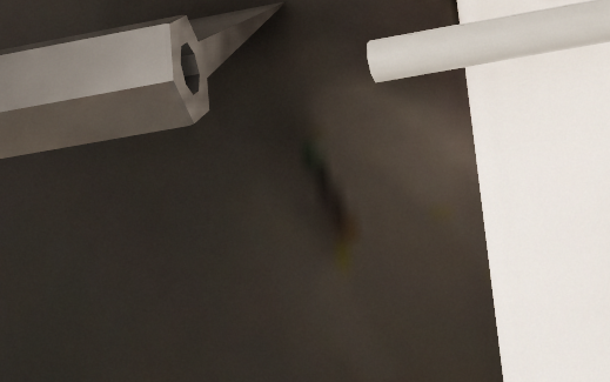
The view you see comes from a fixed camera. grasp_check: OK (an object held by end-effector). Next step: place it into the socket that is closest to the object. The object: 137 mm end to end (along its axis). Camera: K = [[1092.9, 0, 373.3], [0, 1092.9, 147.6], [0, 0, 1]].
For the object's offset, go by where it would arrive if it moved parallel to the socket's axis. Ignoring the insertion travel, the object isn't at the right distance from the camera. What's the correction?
Move it farther from the camera.
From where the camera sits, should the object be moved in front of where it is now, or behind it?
behind
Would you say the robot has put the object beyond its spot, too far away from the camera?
No
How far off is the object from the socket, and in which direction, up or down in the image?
3 mm down
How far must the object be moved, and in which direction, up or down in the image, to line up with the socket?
3 mm up
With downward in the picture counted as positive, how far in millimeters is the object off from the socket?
+3 mm
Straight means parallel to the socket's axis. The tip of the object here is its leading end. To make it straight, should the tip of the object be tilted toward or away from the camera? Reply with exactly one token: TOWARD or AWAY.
TOWARD
